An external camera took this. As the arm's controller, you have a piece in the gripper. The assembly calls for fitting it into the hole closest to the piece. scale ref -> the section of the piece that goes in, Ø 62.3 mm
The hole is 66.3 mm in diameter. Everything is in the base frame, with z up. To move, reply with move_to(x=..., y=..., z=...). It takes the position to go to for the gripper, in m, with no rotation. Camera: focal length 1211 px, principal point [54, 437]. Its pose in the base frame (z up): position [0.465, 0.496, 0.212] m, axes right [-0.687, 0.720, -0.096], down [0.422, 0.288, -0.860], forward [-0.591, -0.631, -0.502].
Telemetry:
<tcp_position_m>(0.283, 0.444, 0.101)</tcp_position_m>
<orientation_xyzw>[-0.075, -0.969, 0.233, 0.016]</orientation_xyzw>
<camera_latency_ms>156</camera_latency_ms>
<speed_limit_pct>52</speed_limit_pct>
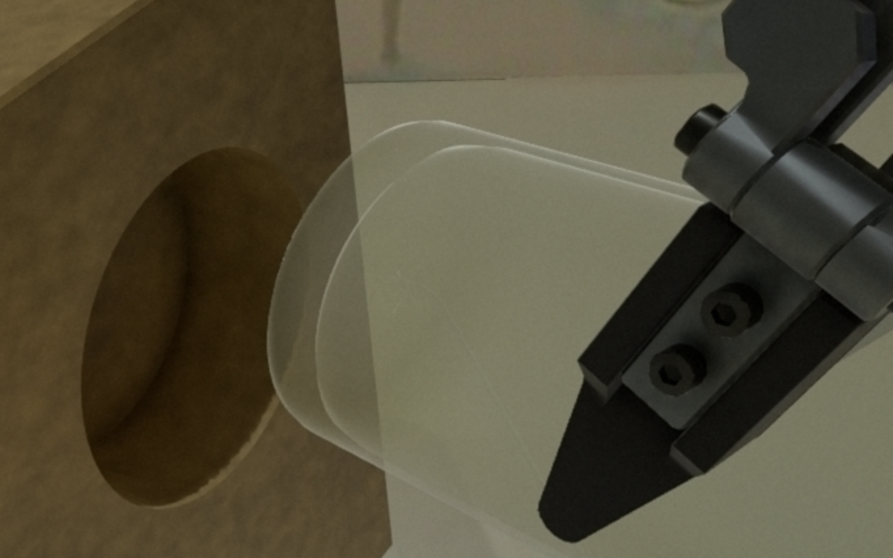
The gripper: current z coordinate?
0.101
